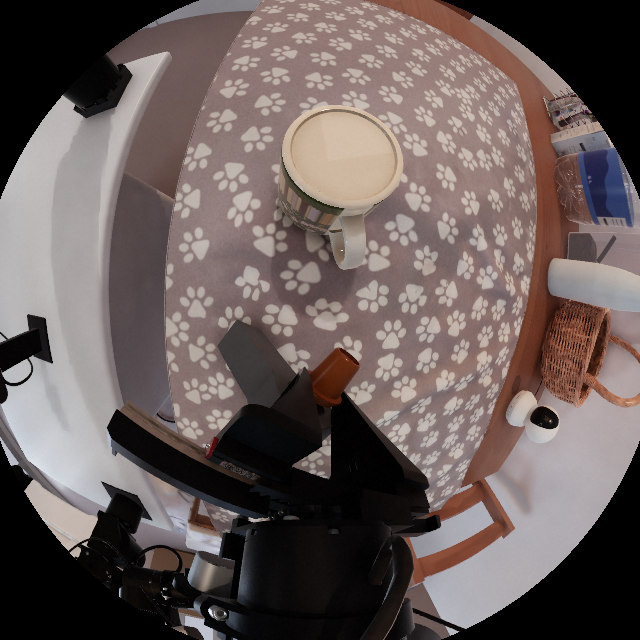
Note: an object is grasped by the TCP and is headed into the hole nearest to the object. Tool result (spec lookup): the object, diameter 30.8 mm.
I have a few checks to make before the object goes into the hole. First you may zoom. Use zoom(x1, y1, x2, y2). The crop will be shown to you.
zoom(250, 340, 360, 450)
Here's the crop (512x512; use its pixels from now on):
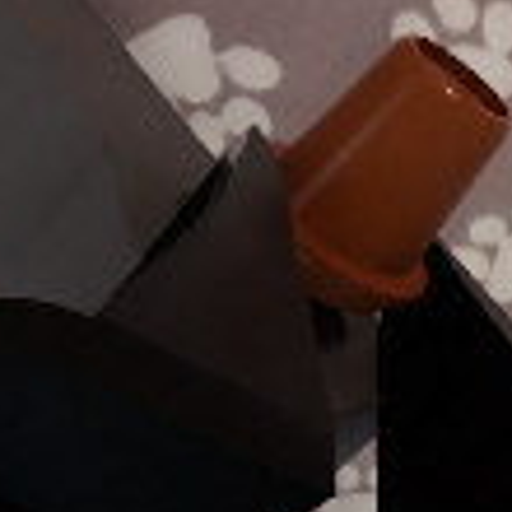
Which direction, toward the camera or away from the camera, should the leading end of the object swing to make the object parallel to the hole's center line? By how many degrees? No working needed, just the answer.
6° toward
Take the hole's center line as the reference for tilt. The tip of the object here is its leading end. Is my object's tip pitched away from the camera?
Yes.
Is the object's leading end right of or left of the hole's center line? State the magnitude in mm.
3.1 mm right
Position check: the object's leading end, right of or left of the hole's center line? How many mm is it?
3.1 mm right
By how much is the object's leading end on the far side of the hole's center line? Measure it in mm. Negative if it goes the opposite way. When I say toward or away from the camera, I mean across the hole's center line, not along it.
-3.6
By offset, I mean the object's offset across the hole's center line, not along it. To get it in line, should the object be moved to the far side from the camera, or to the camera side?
To the far side from the camera, 3.6 mm.
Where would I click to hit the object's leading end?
(312, 248)
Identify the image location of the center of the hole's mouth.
(263, 269)
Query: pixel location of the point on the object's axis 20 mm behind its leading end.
(403, 146)
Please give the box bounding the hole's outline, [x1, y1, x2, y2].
[174, 191, 348, 351]
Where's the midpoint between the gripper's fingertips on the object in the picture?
(332, 192)
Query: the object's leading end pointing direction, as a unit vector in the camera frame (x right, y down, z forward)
[-0.61, 0.78, 0.16]
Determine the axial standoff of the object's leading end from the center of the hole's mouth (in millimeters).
8.5
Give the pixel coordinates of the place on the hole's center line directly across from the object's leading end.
(301, 228)
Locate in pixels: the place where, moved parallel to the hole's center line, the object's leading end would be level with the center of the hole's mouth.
(273, 290)
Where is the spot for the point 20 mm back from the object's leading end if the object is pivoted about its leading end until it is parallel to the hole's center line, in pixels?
(408, 145)
